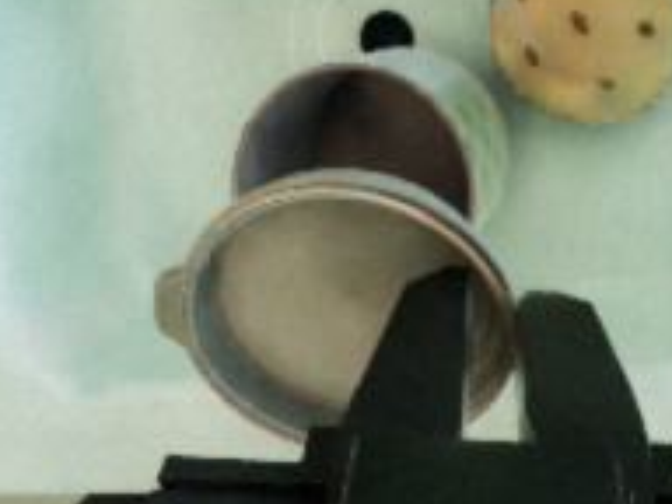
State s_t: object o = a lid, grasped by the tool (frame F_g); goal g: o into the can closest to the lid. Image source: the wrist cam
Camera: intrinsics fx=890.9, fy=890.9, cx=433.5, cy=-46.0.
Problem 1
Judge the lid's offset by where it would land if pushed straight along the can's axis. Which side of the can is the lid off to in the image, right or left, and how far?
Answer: Right, 14.2 mm

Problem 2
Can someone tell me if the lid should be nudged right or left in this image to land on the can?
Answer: It should be nudged left.

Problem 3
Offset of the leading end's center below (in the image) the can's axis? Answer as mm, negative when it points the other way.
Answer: 10.2

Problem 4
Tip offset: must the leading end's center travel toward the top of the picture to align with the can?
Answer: yes

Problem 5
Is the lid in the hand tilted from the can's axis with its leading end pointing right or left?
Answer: left

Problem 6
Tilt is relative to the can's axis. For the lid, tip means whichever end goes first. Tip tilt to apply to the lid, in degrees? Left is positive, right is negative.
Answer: -6.9°

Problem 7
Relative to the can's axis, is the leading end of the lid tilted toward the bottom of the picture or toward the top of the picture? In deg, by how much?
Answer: 22.6° up

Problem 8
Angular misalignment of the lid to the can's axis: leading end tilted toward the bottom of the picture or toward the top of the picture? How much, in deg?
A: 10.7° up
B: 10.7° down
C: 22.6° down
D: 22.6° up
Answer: D
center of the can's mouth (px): [349, 190]
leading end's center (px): [353, 293]
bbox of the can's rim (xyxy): [238, 69, 468, 313]
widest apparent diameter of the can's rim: 247 px
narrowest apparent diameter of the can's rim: 227 px
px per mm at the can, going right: 3.9
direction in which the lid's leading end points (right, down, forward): [0.08, -0.36, 0.93]
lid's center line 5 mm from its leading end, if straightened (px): [345, 302]
